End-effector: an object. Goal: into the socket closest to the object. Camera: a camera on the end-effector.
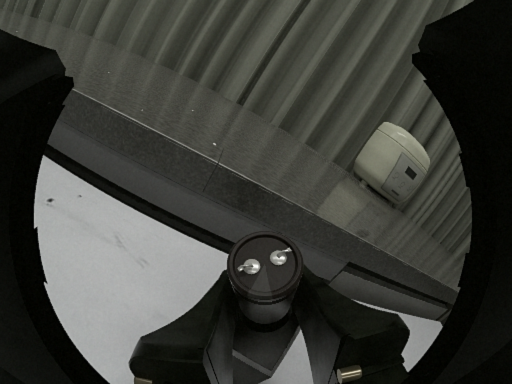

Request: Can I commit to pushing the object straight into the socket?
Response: Not yet. Tilt the object's rear end 9° away from the camera, pivoting on its leading end. Shift the object 0.0040 m toward the camera. Then guide it straight in.
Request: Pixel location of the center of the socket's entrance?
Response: (264, 307)
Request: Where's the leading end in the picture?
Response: (265, 299)
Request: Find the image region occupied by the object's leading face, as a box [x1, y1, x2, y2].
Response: [239, 276, 290, 324]
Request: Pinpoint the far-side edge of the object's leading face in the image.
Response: (263, 276)
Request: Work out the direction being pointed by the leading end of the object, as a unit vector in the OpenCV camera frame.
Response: [0.03, 0.67, 0.74]
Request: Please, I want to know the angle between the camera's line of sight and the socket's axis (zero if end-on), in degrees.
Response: 23°
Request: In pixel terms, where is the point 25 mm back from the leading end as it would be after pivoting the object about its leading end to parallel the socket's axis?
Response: (263, 277)
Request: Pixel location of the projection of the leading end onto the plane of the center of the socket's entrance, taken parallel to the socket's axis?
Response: (265, 301)
